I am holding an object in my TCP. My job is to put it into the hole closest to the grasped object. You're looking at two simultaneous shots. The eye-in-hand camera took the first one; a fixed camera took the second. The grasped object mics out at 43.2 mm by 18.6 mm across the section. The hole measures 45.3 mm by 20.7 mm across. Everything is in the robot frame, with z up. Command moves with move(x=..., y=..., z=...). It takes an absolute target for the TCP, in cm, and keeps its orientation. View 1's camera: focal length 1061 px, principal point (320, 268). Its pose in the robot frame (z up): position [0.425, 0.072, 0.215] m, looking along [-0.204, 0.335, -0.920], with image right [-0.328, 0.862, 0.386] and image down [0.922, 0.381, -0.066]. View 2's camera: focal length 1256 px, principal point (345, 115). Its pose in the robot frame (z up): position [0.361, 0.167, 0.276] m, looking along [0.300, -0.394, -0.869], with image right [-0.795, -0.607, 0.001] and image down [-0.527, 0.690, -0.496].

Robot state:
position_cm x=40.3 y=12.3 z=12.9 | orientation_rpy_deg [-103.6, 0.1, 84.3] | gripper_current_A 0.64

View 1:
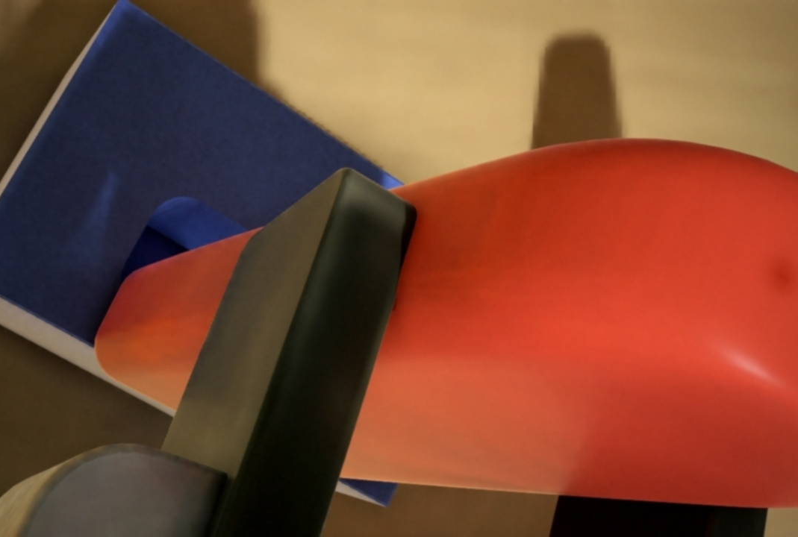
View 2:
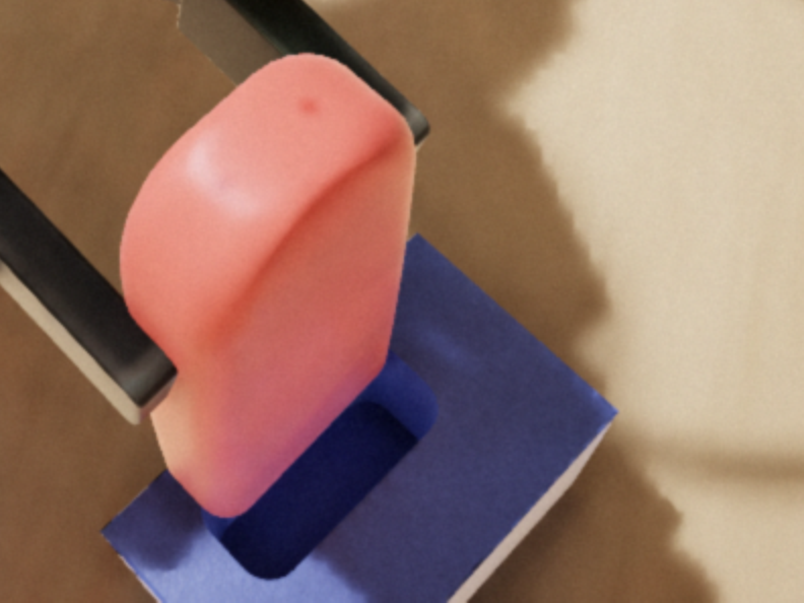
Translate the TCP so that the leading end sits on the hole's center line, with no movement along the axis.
move(x=39.2, y=12.5, z=12.9)

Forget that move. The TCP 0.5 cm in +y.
move(x=40.3, y=12.8, z=12.9)
